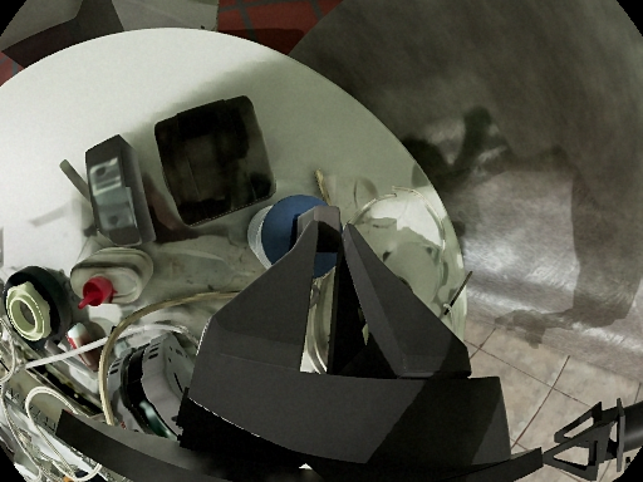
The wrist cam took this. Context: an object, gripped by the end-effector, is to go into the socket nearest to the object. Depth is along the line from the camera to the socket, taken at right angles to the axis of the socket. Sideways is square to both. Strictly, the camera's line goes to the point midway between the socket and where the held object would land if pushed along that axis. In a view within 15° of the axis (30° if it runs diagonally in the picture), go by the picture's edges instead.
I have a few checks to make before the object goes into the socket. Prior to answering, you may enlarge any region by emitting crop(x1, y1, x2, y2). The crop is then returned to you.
crop(240, 160, 370, 290)
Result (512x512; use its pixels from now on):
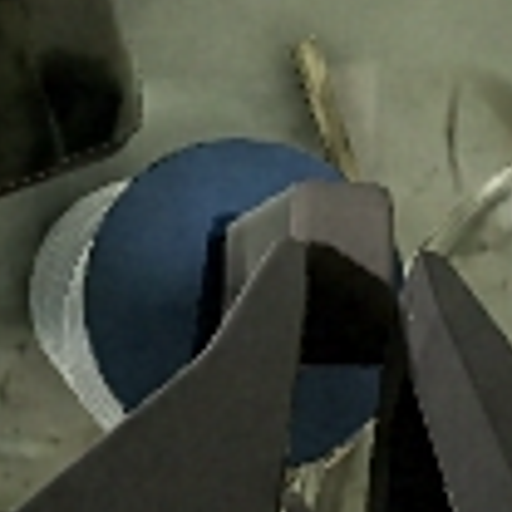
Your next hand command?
Swing the object's back end 4.3 degrees up in the image and 4.4 degrees away from the camera, pivoting on its leading end. Turn it 8.3 degrees clockwise, as seen from its back end. Then guide it straight in.
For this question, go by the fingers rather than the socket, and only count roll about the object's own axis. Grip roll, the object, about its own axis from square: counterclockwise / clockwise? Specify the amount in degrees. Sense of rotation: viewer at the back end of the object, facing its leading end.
counterclockwise, 11.1 degrees
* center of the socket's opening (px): (254,300)
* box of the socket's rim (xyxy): [189, 208, 317, 393]
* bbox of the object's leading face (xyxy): [222, 219, 306, 367]
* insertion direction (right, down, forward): [-0.34, 0.15, 0.93]
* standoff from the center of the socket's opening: 4.9 mm
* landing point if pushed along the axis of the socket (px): (256,299)
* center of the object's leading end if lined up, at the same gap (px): (263,295)
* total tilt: 6.1 degrees
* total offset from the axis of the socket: 0.3 mm
